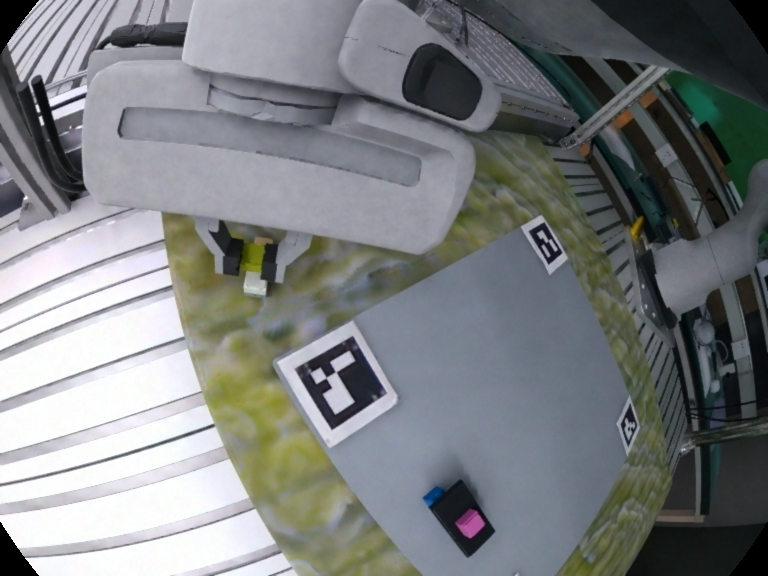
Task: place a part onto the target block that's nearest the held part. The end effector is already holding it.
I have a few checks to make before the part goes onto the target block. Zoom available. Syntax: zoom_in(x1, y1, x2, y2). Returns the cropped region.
zoom_in(210, 220, 310, 320)
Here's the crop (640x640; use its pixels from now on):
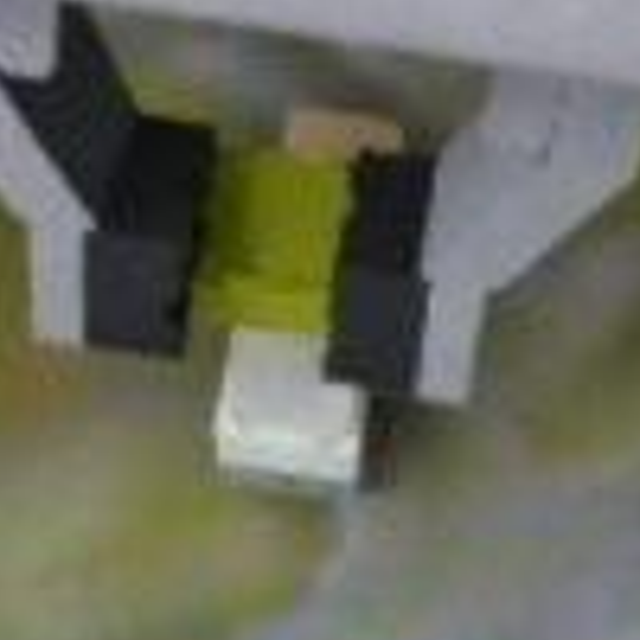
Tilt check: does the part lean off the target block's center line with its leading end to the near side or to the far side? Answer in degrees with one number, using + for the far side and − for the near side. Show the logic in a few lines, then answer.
If it were straight, the part would be seen about 24° from end-on
It's seen about 25° from end-on
Its upper end leans 25 - 24 = 1° to the far side, so its leading end points to the near side
Final answer: -1
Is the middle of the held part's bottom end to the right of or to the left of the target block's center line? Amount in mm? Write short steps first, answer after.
Leading end at (278,263), target block at (303,334)
Gap along the axis ≈ 10.9 mm
Pushed straight on, it lands at (278,304)
Its miss has a component of 25.1 px left
Scale that way ≈ 9.04 px/mm
Offset = 25.1 / 9.04 = 2.8 mm
Final answer: 2.8 mm left
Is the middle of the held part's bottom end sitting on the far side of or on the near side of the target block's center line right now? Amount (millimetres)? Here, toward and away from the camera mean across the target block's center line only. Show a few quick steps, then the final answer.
Leading end at (278,263), target block at (303,334)
Gap along the axis ≈ 10.9 mm
Pushed straight on, it lands at (278,304)
Its miss has a component of 29.5 px to the far side
Scale that way ≈ 8.57 px/mm
Offset = 29.5 / 8.57 = 3.4 mm
Final answer: 3.4 mm to the far side
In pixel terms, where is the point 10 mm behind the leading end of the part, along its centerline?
(277,219)
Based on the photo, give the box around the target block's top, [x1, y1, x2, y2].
[225, 234, 379, 437]
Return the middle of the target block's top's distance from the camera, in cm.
21.9 cm
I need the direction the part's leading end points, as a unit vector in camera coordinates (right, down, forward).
[-0.37, 0.35, 0.86]
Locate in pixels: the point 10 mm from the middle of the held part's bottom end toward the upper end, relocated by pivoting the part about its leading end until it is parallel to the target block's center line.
(278,221)
